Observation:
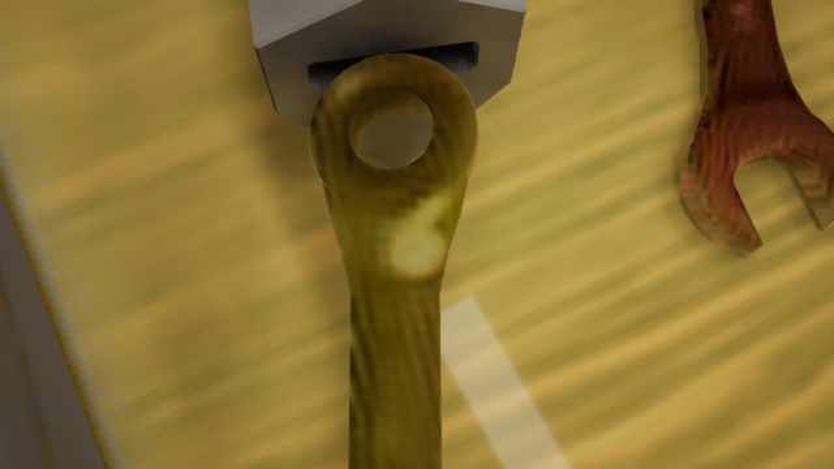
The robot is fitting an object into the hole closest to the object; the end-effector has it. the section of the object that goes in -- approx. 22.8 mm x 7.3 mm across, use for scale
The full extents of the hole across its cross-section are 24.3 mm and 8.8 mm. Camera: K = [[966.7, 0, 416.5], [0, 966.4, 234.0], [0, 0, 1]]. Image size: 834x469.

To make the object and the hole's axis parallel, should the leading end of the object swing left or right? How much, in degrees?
8 deg left

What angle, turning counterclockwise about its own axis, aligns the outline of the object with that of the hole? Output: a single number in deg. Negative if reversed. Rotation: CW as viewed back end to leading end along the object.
-9

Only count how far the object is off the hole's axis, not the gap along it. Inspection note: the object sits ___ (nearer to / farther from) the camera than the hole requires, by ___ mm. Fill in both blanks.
Nearer to, 2 mm

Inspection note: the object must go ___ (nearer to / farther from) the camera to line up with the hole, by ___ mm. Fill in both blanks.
Farther from, 2 mm

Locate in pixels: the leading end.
x=394, y=61

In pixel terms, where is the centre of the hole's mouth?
x=393, y=67

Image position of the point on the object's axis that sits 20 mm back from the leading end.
x=395, y=198

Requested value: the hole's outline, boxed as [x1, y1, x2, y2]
[304, 40, 480, 92]

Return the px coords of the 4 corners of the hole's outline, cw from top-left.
x=304, y=64, x=480, y=40, x=476, y=69, x=311, y=92

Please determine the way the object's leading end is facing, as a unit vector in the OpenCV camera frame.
[-0.01, -0.96, 0.29]

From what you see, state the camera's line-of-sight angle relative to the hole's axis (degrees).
63

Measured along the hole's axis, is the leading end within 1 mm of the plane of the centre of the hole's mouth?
Yes

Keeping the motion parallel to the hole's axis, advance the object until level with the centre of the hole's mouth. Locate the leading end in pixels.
x=394, y=59

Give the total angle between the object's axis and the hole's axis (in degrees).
8

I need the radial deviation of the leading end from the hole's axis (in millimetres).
2
